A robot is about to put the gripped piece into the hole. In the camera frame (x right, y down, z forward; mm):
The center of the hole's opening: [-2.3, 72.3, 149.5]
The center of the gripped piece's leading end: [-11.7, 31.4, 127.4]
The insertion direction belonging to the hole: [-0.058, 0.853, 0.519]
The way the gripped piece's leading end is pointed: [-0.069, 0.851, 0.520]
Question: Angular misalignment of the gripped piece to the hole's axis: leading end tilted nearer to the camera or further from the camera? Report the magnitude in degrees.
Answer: 0 deg
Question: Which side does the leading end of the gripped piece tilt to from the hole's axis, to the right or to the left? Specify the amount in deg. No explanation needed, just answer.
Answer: left, 1 deg
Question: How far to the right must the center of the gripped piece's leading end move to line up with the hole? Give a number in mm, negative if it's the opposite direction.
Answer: 12.1
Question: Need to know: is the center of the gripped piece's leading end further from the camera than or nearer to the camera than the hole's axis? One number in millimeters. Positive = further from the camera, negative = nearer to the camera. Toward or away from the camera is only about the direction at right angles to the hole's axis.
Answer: 2.4
